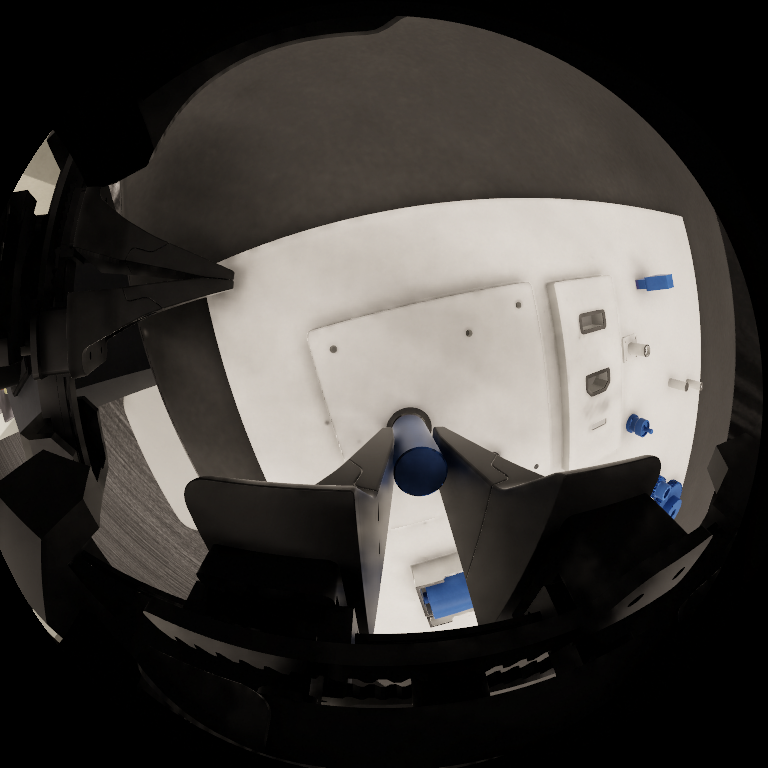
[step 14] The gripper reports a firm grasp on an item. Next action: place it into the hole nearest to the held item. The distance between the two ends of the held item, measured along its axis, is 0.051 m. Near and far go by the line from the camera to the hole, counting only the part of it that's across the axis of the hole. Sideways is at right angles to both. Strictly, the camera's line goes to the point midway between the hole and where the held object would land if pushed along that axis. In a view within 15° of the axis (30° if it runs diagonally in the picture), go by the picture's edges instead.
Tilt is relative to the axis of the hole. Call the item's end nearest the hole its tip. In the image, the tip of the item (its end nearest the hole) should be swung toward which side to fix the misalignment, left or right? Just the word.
left

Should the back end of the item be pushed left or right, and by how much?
Right, 2°

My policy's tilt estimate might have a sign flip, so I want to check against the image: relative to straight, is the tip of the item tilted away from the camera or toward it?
The tip is tilted away from the camera.

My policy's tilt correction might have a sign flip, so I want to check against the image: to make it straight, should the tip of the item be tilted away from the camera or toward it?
The tip should be tilted toward the camera.

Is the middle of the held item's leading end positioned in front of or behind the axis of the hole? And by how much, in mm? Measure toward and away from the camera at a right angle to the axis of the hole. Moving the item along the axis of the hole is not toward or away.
In front, 0.2 mm

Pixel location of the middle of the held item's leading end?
(409, 431)

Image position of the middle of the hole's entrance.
(409, 429)

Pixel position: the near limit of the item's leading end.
(402, 415)

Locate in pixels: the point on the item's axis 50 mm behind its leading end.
(422, 474)

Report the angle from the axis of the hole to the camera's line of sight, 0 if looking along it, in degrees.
23°

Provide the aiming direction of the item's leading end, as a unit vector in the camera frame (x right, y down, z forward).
[0.01, -0.09, 1.00]

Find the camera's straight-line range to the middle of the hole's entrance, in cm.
13.5 cm

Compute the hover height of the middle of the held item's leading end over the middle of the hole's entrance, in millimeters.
2.2 mm

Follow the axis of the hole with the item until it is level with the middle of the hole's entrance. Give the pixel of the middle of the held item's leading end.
(408, 429)
